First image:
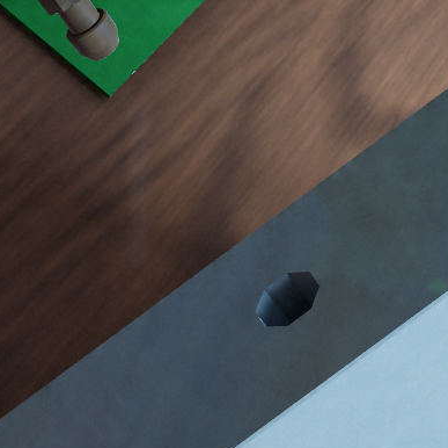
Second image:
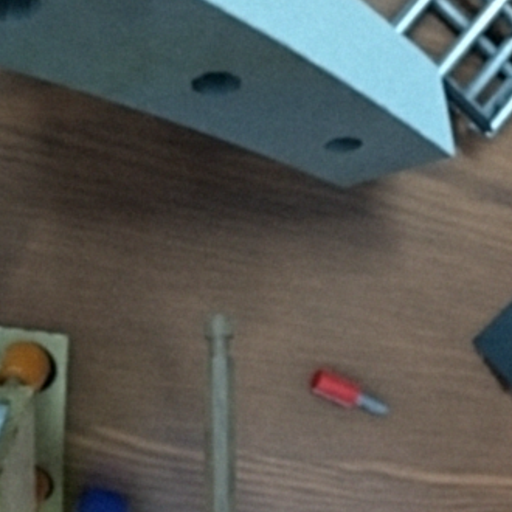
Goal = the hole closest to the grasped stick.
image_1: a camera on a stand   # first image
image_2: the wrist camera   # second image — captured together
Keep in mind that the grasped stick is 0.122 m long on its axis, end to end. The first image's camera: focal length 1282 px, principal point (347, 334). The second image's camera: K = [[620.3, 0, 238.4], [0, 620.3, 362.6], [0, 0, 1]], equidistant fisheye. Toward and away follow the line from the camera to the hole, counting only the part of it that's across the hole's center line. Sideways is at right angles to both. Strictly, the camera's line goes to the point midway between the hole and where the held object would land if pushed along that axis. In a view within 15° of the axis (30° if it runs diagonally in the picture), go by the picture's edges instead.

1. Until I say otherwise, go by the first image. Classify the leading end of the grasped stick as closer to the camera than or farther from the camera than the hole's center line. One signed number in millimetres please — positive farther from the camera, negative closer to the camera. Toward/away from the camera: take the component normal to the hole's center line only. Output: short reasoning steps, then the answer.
The first image: leading end at (105, 50), hole at (287, 299)
The second image: leading end at (218, 314), hole at (216, 84)
Let g be the gap along the axis, d the offset away from the first image's camera, and s the offset to the right in the first image
s ≈ 1.9 mm
In the first image it looks 52.6 mm out along the axis: 0.77 g + 0.63 d = 52.6
In the second image it looks -3.0 mm across the axis (right is positive): -0.7 d - 0.71 s = -3.0
Solving: g = 66.4 mm, d = 2.4 mm
Answer: 2.4
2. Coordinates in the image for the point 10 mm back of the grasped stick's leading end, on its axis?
(71, 3)
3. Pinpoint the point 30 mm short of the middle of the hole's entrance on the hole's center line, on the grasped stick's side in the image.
(210, 202)
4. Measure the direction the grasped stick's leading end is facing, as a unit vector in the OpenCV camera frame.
[0.44, 0.63, 0.63]
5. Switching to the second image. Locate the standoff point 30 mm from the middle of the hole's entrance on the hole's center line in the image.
(222, 180)
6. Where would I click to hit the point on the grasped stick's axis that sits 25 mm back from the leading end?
(219, 412)
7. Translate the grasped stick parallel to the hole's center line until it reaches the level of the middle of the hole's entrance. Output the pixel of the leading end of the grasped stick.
(205, 85)
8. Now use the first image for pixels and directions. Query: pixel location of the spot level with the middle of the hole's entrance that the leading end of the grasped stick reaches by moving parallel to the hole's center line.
(289, 287)
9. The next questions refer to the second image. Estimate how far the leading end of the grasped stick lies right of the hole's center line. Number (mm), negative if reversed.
-3.0
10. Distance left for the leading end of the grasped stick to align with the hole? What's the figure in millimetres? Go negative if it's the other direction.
-3.0
